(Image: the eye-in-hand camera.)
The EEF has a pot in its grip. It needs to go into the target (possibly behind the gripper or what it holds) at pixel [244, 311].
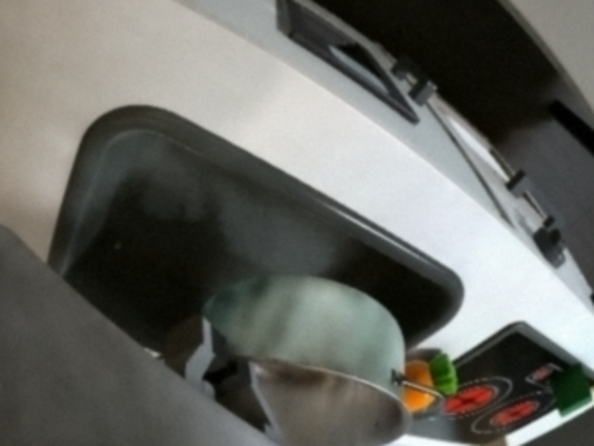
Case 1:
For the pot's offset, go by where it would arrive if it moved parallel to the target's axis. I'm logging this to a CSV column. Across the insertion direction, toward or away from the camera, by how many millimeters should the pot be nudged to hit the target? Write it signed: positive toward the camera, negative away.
-9.0

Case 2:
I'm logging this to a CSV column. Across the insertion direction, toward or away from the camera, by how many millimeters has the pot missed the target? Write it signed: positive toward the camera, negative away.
9.0

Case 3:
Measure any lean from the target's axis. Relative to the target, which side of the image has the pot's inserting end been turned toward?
Right

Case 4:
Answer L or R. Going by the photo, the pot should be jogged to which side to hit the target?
L

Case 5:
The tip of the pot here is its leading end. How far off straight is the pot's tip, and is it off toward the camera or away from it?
2°, toward the camera
